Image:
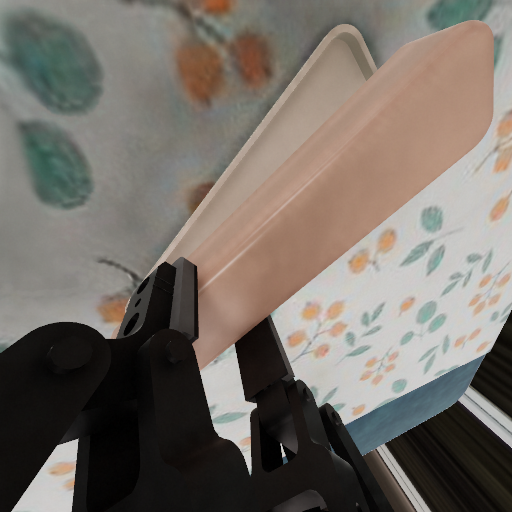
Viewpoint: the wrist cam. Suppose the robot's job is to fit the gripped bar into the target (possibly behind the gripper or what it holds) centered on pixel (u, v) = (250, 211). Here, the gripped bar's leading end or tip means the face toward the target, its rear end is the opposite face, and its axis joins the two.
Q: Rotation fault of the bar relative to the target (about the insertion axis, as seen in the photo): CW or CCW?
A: CW

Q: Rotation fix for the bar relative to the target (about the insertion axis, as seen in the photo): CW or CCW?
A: CCW

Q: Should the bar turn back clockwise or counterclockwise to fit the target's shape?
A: counterclockwise

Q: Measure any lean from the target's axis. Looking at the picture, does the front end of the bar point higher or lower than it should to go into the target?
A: higher

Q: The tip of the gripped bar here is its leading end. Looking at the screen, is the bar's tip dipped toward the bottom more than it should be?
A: No

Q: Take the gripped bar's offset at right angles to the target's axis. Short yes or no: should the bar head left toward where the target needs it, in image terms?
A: No

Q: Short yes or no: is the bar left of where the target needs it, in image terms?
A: Yes

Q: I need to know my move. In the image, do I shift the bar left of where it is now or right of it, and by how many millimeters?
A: Right of it, 1.4 mm

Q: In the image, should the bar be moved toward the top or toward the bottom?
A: Top

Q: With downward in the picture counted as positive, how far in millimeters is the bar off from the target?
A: +9.8 mm

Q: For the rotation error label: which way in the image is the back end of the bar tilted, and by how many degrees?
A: Left, 2°

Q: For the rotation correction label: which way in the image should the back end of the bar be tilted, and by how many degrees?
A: Right, 2°
